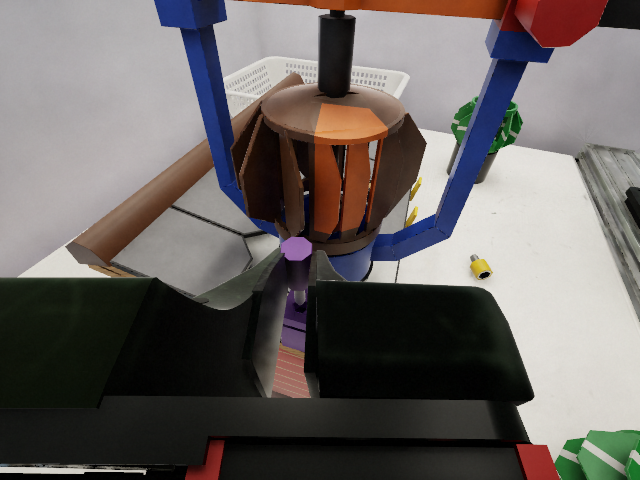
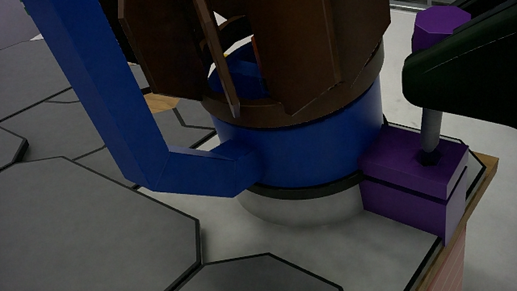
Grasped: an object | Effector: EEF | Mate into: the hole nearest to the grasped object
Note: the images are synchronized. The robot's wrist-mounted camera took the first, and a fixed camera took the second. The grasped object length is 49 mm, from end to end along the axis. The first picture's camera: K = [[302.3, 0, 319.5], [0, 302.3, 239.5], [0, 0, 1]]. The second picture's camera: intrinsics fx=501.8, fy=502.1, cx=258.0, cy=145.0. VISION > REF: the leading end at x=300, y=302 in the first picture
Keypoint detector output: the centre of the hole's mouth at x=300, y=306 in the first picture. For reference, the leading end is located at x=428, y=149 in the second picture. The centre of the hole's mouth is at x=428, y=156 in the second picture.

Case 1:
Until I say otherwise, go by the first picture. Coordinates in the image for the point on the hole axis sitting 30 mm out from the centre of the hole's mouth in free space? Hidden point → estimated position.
x=299, y=273
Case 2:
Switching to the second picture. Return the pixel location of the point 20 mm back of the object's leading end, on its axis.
x=433, y=103
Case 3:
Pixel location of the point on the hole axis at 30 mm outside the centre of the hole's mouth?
x=428, y=84
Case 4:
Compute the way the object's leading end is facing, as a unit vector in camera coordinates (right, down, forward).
[0.15, 0.71, 0.68]
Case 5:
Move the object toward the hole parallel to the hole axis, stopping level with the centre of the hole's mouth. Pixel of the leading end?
x=428, y=156
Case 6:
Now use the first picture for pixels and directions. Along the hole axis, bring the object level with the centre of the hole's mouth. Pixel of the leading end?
x=300, y=306
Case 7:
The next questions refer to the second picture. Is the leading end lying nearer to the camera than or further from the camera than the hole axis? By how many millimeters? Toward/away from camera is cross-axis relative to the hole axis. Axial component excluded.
0.2 mm nearer
